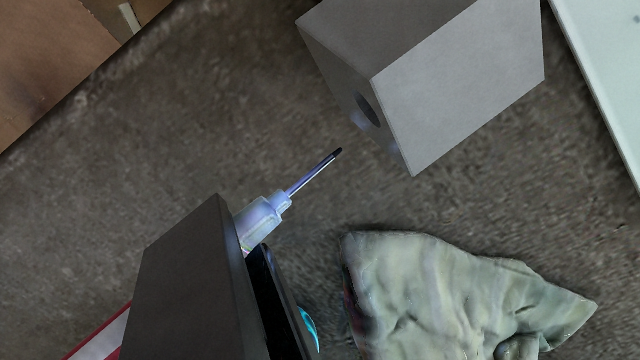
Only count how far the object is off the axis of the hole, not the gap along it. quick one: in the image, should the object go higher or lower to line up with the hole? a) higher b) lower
a

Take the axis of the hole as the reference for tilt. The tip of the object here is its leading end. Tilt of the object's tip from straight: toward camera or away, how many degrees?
Away, 4°

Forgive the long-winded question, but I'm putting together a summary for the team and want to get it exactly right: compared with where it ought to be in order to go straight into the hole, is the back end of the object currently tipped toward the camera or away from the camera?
Toward

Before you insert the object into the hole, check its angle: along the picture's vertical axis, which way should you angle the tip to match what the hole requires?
Down
